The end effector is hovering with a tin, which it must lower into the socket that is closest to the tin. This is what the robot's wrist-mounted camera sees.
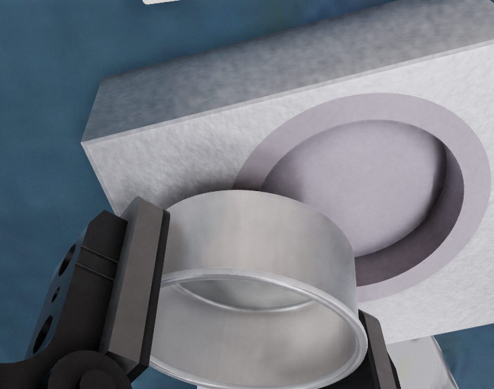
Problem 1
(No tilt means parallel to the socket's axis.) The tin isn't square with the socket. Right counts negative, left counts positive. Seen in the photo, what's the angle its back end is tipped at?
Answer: 12.1°

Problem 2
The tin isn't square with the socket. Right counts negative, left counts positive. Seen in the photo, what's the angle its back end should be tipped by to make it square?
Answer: -12.1°

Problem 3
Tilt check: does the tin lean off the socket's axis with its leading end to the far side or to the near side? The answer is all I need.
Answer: near side

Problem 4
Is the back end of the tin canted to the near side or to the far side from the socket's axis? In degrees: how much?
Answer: far side, 10.5 degrees
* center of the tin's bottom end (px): (248, 256)
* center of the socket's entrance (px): (358, 212)
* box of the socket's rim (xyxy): [253, 119, 464, 287]
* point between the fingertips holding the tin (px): (240, 297)
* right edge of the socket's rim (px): (464, 188)
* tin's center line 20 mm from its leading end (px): (239, 336)
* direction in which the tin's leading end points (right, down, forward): [0.11, -0.75, 0.65]
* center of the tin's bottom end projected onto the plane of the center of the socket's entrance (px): (246, 231)
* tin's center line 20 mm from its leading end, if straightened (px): (256, 324)
